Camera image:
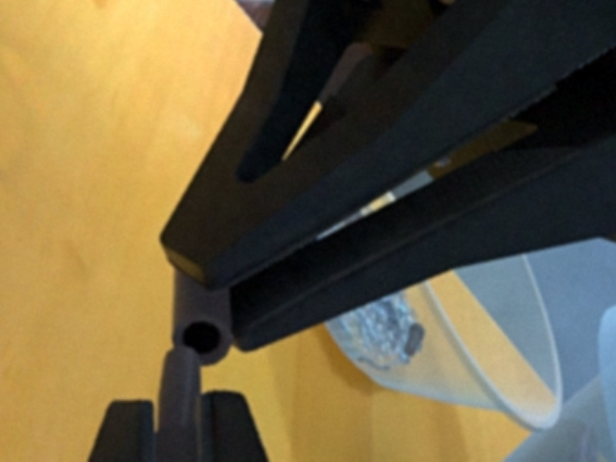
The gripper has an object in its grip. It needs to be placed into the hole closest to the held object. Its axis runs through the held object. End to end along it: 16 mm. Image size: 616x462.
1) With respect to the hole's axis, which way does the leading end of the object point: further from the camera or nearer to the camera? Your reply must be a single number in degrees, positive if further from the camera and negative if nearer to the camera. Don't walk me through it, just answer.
-0.5
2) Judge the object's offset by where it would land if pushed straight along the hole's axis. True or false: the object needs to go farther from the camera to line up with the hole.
True
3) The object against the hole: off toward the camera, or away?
toward the camera
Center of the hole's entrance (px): (201, 340)
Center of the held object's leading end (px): (181, 362)
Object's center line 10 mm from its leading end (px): (178, 431)
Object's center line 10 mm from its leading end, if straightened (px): (179, 430)
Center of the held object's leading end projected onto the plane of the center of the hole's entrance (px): (185, 283)
